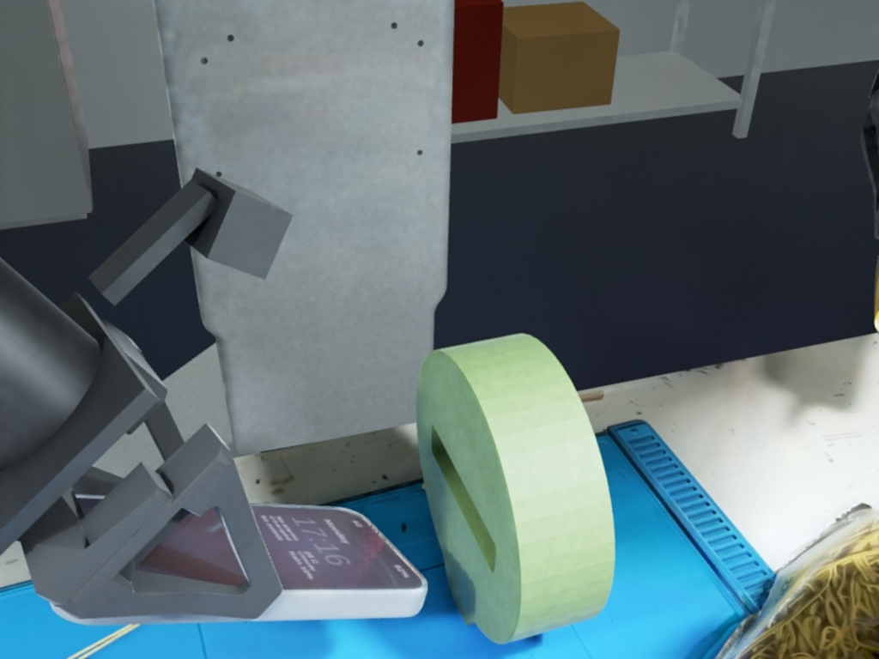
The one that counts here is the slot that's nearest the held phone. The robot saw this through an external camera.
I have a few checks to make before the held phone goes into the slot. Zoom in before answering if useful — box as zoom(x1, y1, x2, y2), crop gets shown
zoom(90, 159, 590, 659)
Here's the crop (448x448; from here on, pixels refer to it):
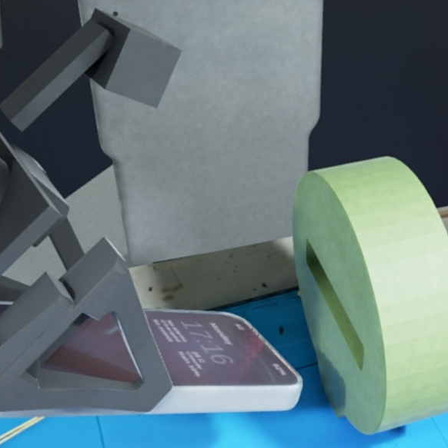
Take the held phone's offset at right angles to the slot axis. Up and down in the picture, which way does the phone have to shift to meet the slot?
Up
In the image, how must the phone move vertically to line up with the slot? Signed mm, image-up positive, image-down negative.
+19.6 mm
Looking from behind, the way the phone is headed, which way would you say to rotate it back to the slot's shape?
Clockwise.
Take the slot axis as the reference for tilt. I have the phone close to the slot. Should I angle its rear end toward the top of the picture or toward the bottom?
Bottom
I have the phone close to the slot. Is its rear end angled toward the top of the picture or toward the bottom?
Top
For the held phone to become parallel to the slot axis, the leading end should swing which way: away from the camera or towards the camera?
Towards
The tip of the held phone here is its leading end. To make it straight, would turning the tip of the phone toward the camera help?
Yes
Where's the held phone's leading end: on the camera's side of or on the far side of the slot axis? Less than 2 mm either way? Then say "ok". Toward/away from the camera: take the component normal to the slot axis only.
Far side
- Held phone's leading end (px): (271, 358)
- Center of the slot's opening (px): (332, 301)
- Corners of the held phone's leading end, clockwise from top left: (246, 317), (306, 379), (298, 403), (240, 339)
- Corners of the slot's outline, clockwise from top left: (306, 236), (364, 347), (362, 374), (305, 261)
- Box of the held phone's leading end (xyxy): [240, 317, 306, 403]
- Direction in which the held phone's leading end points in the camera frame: [0.81, 0.15, 0.57]
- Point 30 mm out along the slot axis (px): (274, 315)
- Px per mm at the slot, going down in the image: 2.1
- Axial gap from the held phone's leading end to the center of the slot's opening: 34.3 mm
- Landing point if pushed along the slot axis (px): (337, 341)
